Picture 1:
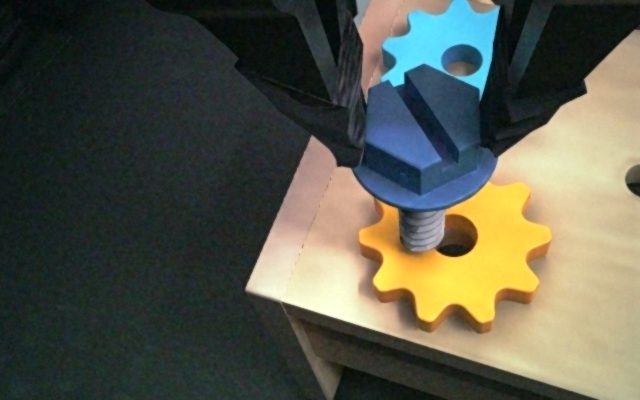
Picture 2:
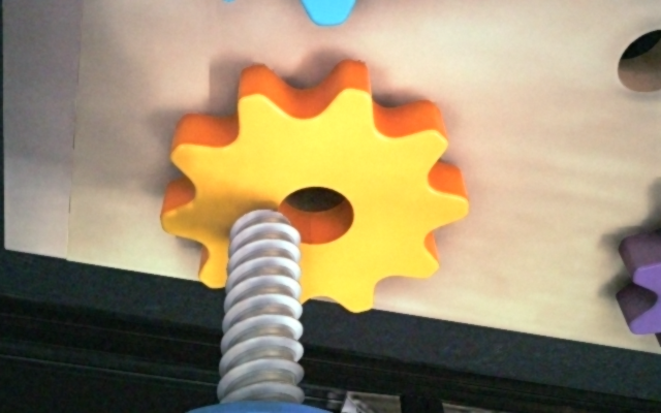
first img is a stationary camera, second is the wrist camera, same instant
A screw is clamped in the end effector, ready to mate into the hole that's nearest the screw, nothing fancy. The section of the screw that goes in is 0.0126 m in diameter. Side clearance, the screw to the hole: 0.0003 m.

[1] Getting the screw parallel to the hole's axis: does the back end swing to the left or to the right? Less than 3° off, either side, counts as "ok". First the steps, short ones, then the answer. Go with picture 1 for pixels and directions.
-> Leading end at (419, 236)
50 mm back along its center line: (419, 138)
If it were straight, that would be at (416, 138)
The difference has a component of 3.0 px to the right
At about 4.51 px/mm, that's 3.0 / 4.51 = 0.7 mm
Its back end leans asin(0.7 / 50) = 1° that way, so its leading end points to the left
Answer: ok
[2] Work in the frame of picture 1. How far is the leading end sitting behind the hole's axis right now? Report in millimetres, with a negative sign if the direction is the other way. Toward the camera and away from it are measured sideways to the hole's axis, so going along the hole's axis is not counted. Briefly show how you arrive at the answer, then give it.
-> Picture 1: leading end at (419, 236), hole at (453, 235)
Picture 2: leading end at (261, 232), hole at (315, 217)
Let g be the gap along the axis, d the offset away from picture 1's camera, and s the offset to the right in picture 1
s ≈ -9.4 mm
In picture 1 it looks -1.0 mm out along the axis: 0.44 g + 0.9 d + 0.04 s = -1.0
In picture 2 it looks 2.4 mm out along the axis: 0.66 g - 0.75 d = 2.4
Solving: g = 1.8 mm, d = -1.6 mm
Answer: -1.6
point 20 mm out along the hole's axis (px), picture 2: (317, 302)
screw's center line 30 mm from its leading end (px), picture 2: (257, 373)
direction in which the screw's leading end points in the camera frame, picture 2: [-0.05, -0.65, 0.76]
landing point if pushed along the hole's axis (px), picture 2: (262, 225)
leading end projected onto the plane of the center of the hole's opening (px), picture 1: (419, 239)
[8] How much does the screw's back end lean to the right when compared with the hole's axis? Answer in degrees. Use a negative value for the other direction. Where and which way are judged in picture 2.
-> 1
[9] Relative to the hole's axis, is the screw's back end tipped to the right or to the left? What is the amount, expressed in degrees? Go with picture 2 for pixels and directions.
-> right, 1°
